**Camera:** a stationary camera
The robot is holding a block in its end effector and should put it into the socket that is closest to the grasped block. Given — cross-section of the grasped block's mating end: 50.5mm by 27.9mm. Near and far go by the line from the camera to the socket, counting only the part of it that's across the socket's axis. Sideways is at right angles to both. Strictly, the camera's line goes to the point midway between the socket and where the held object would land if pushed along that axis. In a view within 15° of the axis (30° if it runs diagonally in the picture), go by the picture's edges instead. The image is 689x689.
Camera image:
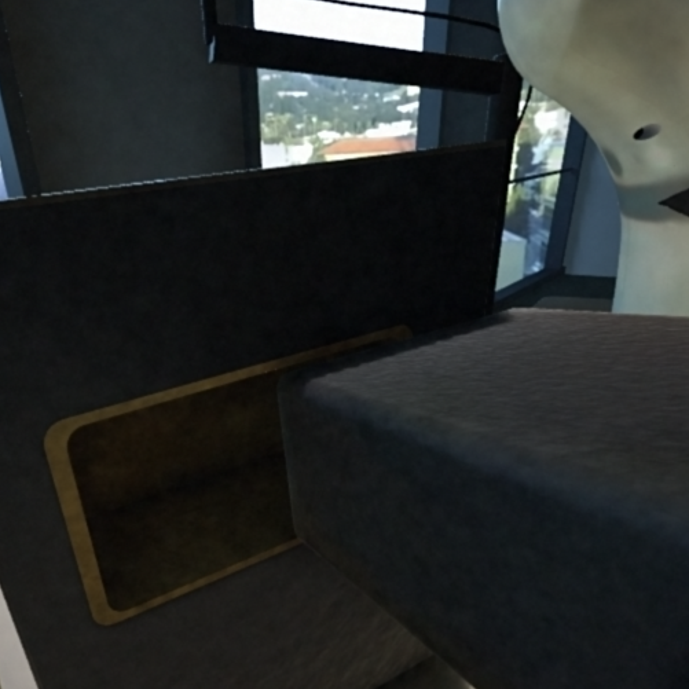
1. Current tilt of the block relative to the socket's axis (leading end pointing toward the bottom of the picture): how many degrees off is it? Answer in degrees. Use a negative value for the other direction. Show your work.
Leading end at (406, 415)
30 mm back along its center line: (602, 480)
If it were straight, that would be at (599, 506)
The difference has a component of 21.9 px toward the top of the picture
At about 8.75 px/mm, that's 21.9 / 8.75 = 2.5 mm
Its tail end leans asin(2.5 / 30) = 5° that way, so its leading end points toward the bottom of the picture
Answer: +5
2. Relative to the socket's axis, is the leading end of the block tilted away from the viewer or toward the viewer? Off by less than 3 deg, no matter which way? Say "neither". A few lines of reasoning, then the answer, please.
Leading end at (406, 415)
30 mm back along its center line: (602, 480)
If it were straight, that would be at (599, 506)
The difference has a component of 10.6 px toward the viewer
At about 3.87 px/mm, that's 10.6 / 3.87 = 2.7 mm
Its tail end leans asin(2.7 / 30) = 5° that way, so its leading end points away from the viewer
Answer: away
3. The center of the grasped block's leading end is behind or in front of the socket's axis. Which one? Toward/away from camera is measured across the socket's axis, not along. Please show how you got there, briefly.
Leading end at (406, 415), socket at (260, 470)
Gap along the axis ≈ 2.1 mm
Pushed straight in, it lands at (397, 411)
Its miss has a component of 81.5 px away from the viewer
Scale that way ≈ 4.35 px/mm
Offset = 81.5 / 4.35 = 18.7 mm
Answer: behind
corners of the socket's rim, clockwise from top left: (62, 429), (401, 333), (392, 497), (110, 617)
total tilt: 7 deg
